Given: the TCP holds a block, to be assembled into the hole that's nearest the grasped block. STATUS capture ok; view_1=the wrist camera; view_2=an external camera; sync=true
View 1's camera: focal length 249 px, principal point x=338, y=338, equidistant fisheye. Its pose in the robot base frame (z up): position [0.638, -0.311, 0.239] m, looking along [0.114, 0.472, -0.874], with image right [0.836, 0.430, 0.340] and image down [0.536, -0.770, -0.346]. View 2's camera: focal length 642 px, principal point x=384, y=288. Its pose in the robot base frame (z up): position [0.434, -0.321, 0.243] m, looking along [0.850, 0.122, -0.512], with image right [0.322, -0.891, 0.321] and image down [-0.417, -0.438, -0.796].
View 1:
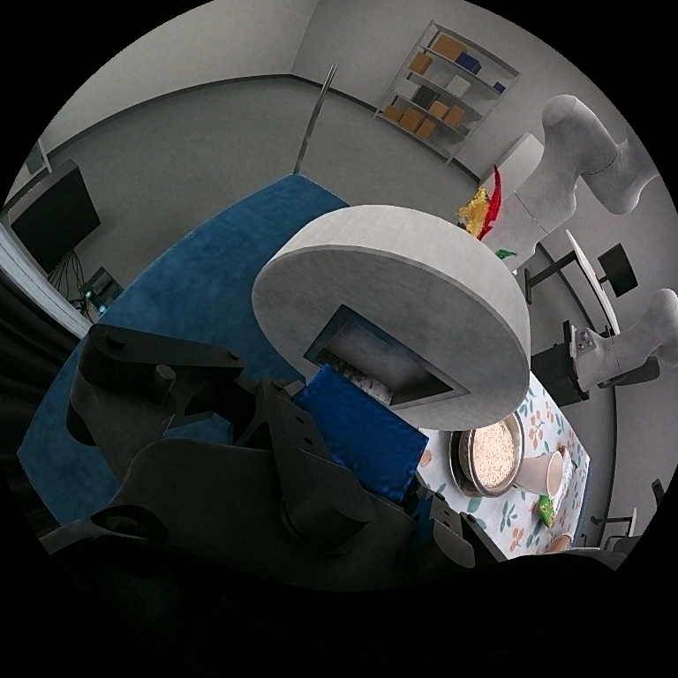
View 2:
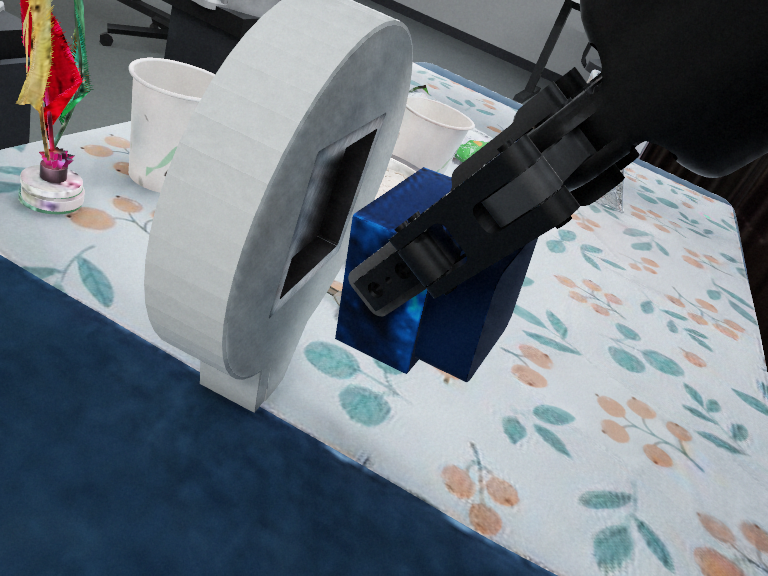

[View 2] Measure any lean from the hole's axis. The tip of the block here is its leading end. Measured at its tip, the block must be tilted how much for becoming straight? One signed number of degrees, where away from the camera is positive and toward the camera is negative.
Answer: -11.8°
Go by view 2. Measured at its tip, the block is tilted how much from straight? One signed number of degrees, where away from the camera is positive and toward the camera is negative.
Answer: +11.8°
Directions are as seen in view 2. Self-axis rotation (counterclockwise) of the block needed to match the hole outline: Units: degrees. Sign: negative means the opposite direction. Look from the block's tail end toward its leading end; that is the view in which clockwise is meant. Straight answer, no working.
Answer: -6.1
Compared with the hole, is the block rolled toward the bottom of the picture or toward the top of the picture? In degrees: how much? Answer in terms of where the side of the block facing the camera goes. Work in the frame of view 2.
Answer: Down, 6.1 deg
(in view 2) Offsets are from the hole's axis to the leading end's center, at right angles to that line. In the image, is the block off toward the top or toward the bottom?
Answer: Bottom
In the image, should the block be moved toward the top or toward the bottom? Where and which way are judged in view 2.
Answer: Top
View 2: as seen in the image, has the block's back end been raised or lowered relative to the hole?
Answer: it's been raised.
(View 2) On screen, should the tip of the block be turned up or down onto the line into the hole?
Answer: up
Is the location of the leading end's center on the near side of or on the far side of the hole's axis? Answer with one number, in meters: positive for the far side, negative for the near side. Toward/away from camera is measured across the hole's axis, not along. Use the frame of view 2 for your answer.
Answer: 0.0075
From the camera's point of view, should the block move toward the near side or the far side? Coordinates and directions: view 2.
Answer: Toward the near side.
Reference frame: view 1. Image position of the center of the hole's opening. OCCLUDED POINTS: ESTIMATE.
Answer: x=375, y=373
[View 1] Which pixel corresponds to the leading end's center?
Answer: x=355, y=419
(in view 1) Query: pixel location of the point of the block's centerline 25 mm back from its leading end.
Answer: x=332, y=455
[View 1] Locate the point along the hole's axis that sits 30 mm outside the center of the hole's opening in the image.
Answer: x=354, y=420
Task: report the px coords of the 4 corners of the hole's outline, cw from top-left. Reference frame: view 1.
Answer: x=349, y=318, x=454, y=389, x=390, y=406, x=312, y=359
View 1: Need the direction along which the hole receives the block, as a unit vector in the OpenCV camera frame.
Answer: [0.43, -0.77, 0.47]
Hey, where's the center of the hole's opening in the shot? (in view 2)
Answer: x=330, y=210
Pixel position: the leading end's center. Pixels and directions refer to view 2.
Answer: x=380, y=251
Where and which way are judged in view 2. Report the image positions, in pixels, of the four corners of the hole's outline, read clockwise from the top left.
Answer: x=320, y=163, x=377, y=128, x=337, y=245, x=279, y=300
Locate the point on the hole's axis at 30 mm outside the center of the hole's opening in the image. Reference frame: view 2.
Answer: x=390, y=239
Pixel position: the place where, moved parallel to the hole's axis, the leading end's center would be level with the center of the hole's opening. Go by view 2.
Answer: x=327, y=225
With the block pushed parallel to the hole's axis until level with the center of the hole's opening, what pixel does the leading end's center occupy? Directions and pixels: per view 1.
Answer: x=373, y=379
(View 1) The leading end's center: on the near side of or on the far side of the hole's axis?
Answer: Far side
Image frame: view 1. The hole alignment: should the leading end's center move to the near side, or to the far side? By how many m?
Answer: Near side, 0.0100 m
